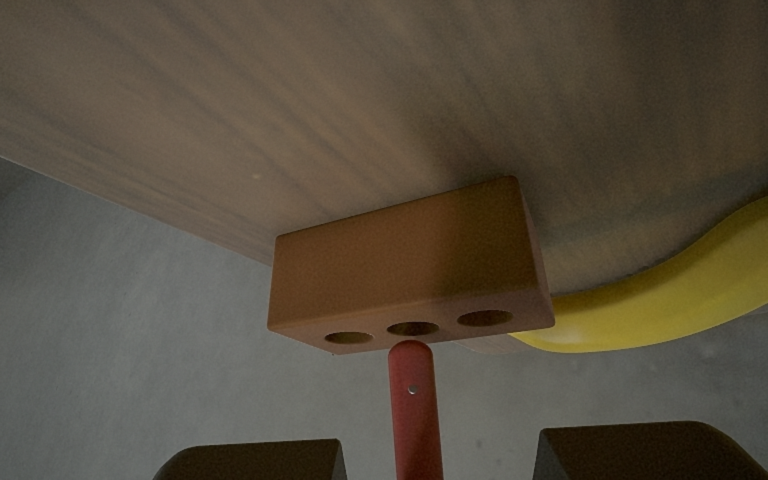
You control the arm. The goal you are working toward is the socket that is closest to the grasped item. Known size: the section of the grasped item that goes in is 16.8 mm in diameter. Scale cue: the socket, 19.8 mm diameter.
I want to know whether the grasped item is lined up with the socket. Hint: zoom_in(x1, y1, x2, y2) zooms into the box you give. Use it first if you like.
zoom_in(340, 260, 560, 480)
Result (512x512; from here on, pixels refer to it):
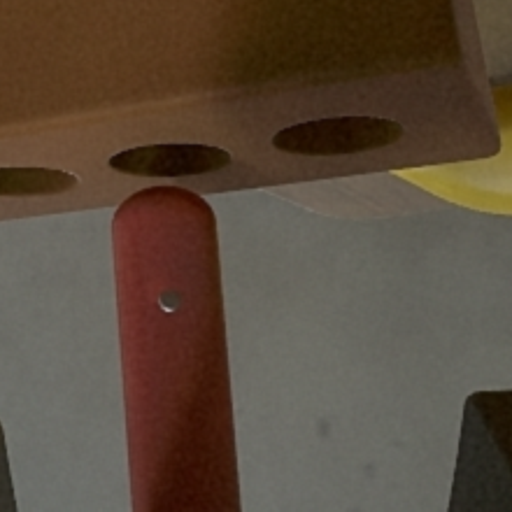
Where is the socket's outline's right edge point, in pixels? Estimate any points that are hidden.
(231, 157)
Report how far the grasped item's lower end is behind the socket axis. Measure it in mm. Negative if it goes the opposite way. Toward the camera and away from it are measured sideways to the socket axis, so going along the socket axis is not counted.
-1.6
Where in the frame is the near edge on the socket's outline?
(169, 143)
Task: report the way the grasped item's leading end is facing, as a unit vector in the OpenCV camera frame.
[-0.05, -0.88, 0.47]
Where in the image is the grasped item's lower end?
(161, 189)
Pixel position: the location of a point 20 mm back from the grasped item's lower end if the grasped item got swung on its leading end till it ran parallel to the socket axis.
(169, 320)
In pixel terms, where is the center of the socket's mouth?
(169, 160)
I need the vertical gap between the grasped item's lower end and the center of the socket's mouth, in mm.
5.1 mm
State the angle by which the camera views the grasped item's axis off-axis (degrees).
75 degrees
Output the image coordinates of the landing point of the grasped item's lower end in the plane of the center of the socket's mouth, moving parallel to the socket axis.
(159, 158)
